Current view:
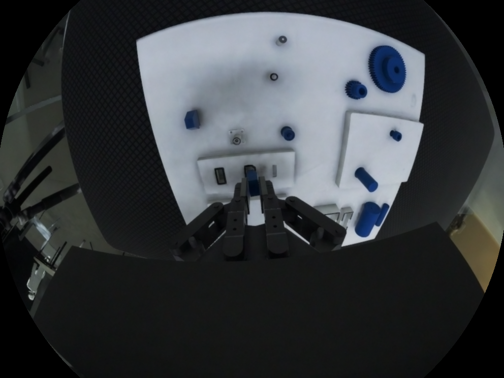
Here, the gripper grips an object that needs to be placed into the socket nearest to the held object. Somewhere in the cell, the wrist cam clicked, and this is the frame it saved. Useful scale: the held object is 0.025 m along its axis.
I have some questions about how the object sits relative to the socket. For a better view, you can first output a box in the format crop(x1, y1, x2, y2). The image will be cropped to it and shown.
crop(200, 130, 300, 230)
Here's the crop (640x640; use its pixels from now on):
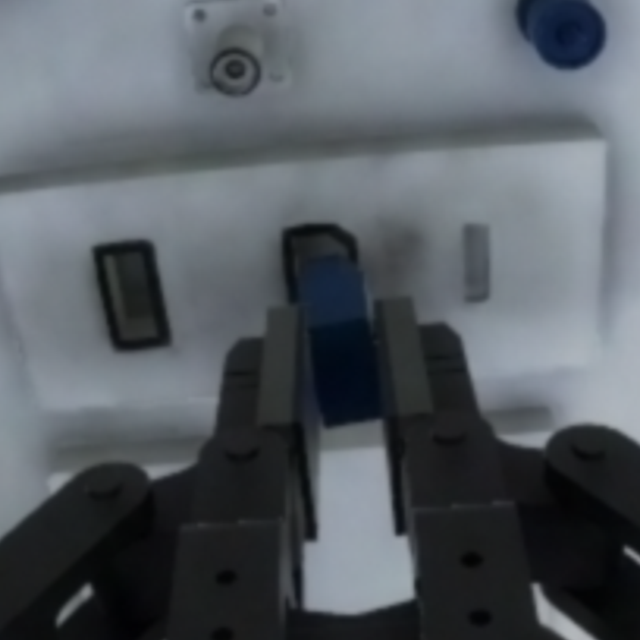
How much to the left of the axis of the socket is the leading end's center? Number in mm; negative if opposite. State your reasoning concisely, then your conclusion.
Leading end at [340, 295], socket at [323, 278]
Gap along the axis ≈ 6.1 mm
Pushed straight in, it lands at [338, 279]
Its miss has a component of 15.7 px right
Scale that way ≈ 5.3 px/mm
Offset = 15.7 / 5.3 = 3.0 mm
So: -3.0
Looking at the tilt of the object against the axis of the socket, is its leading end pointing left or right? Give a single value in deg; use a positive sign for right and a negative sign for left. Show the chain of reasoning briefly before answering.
Leading end at [340, 295]
20 mm back along its center line: [344, 357]
If it were straight, that would be at [345, 356]
The difference has a component of 1.3 px left
At about 5.9 px/mm, that's 1.3 / 5.9 = 0.2 mm
Its rear end leans asin(0.2 / 20) = 1° that way, so its leading end points right
So: 1
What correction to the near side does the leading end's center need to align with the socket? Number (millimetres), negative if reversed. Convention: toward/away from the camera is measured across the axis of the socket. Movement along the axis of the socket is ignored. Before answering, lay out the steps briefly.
Leading end at [340, 295], socket at [323, 278]
Gap along the axis ≈ 6.1 mm
Pushed straight in, it lands at [338, 279]
Its miss has a component of 1.6 px to the far side
Scale that way ≈ 4.61 px/mm
Offset = 1.6 / 4.61 = 0.3 mm
So: 0.3
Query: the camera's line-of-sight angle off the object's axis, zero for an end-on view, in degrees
32 degrees
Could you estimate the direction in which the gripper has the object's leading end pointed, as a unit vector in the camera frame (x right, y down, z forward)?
[-0.03, -0.58, 0.81]
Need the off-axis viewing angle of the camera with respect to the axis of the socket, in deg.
30 degrees
